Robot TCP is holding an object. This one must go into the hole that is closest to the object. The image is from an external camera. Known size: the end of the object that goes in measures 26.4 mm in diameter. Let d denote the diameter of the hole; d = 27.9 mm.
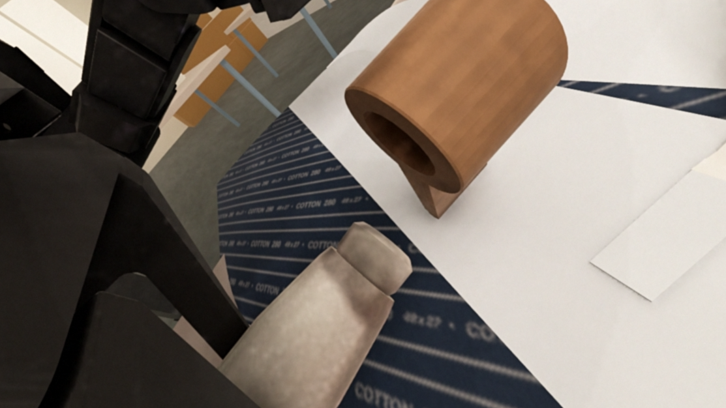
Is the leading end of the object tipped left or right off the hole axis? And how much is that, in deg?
left, 4°
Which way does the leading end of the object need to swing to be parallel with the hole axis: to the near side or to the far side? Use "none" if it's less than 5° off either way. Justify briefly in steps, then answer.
If it were straight, the object would be seen about 93° from end-on
It's seen about 84° from end-on
Its back end leans 93 - 84 = 9° to the near side, so its leading end points to the far side
Answer: near side
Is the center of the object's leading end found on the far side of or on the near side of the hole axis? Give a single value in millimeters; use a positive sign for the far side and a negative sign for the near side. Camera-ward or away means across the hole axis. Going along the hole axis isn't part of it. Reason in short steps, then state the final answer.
Leading end at (385,240), hole at (397,144)
Gap along the axis ≈ 24.1 mm
Pushed straight in, it lands at (436,183)
Its miss has a component of 4.8 px to the far side
Scale that way ≈ 0.8 px/mm
Offset = 4.8 / 0.8 = 6.0 mm
Answer: 6.0
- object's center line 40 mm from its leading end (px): (299,353)
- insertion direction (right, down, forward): [0.68, -0.74, 0.03]
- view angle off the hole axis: 76°
